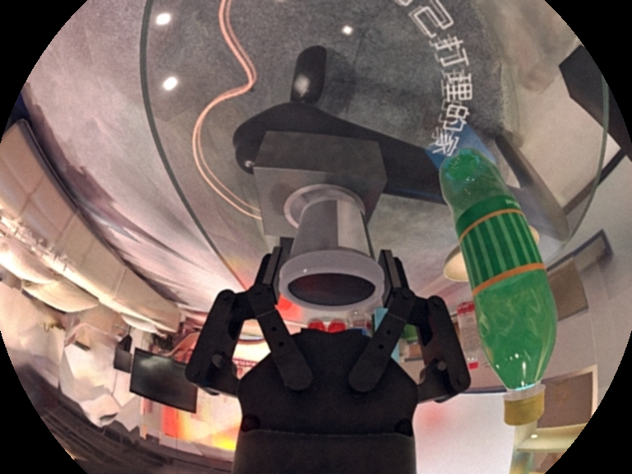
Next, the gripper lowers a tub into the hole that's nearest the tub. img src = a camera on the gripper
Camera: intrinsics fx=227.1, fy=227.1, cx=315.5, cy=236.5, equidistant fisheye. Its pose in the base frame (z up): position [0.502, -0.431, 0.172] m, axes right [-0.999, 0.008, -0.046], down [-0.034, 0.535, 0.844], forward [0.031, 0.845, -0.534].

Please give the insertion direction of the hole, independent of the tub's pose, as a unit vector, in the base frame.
[0.00, 0.00, -1.00]

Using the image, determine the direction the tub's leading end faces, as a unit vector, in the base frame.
[-0.01, 0.10, -1.00]

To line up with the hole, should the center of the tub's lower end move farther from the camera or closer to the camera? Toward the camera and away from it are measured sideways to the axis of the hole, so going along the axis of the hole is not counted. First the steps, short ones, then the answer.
Leading end at (332, 217), hole at (324, 213)
Gap along the axis ≈ 7.0 mm
Pushed straight in, it lands at (332, 210)
Its miss has a component of 2.9 px closer to the camera
Scale that way ≈ 0.73 px/mm
Offset = 2.9 / 0.73 = 4.0 mm
Final answer: farther

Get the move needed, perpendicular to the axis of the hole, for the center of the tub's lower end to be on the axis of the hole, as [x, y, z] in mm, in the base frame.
[7.0, 4.2, 0.0]

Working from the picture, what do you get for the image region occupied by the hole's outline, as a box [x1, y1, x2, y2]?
[289, 188, 359, 232]

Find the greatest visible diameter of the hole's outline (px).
70

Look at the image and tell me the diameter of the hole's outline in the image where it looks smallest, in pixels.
43

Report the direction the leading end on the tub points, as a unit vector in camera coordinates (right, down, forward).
[0.06, -0.79, 0.61]

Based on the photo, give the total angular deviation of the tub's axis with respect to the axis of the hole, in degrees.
6
